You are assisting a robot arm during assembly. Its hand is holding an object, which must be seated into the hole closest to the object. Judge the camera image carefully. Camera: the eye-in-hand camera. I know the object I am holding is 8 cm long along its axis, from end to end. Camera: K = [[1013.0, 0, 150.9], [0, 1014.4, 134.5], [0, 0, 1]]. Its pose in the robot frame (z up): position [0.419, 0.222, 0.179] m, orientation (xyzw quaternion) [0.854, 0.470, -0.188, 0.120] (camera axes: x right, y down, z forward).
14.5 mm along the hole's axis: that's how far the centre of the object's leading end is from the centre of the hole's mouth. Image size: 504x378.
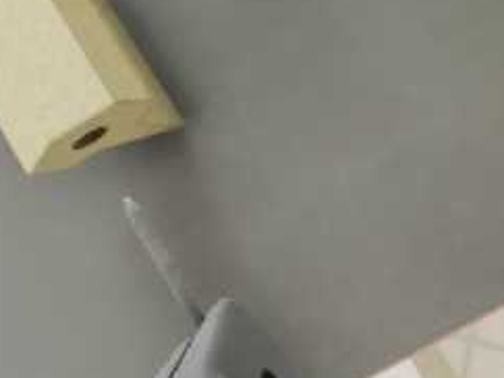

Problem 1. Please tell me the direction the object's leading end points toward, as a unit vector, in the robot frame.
[-1.00, -0.04, -0.01]
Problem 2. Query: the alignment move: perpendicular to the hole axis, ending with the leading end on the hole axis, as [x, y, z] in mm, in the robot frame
[0.1, -3.7, -8.1]
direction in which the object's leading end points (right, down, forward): [-0.51, -0.83, 0.23]
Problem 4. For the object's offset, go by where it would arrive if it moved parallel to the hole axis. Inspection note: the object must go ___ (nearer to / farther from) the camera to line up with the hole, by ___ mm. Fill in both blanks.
Farther from, 9 mm
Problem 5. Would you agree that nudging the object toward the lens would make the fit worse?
Yes
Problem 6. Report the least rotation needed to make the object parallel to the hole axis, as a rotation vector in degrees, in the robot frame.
[0, 0, 0]
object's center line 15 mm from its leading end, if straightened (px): [170, 272]
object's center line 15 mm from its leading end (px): [170, 272]
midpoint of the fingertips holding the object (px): [230, 341]
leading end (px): [125, 197]
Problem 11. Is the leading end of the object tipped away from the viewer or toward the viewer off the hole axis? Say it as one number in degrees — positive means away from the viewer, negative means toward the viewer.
0
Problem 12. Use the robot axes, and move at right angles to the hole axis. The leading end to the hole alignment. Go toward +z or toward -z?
-z
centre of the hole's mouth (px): [90, 138]
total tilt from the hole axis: 0 degrees
